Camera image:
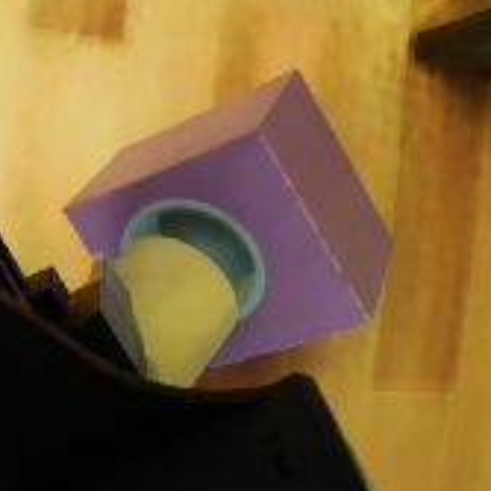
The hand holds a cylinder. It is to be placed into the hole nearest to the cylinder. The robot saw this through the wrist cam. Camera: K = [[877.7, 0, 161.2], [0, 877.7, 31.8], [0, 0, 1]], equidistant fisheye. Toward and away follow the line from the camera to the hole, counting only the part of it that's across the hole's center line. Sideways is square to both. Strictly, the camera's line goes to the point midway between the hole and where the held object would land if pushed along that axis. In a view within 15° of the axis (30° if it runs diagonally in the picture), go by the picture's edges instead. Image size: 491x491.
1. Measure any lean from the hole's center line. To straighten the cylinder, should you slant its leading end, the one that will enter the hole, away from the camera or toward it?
away
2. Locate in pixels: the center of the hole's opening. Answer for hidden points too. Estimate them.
[191, 265]
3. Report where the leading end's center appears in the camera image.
[177, 290]
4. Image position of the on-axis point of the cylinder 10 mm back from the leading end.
[154, 319]
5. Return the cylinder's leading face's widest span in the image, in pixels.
132 px
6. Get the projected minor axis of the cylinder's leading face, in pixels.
85 px
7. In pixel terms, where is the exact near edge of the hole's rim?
[220, 219]
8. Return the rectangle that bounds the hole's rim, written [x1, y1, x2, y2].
[129, 207, 256, 319]
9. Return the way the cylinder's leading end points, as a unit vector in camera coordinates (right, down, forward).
[0.49, -0.38, 0.78]
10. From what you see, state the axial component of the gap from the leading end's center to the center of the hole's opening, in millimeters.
7.1 mm
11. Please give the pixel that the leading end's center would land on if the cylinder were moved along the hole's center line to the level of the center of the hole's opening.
[188, 273]
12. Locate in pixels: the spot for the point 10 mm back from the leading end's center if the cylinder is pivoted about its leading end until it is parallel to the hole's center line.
[160, 317]
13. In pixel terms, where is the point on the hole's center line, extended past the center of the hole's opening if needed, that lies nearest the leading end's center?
[180, 282]
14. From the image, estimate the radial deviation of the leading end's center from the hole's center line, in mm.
2.4 mm
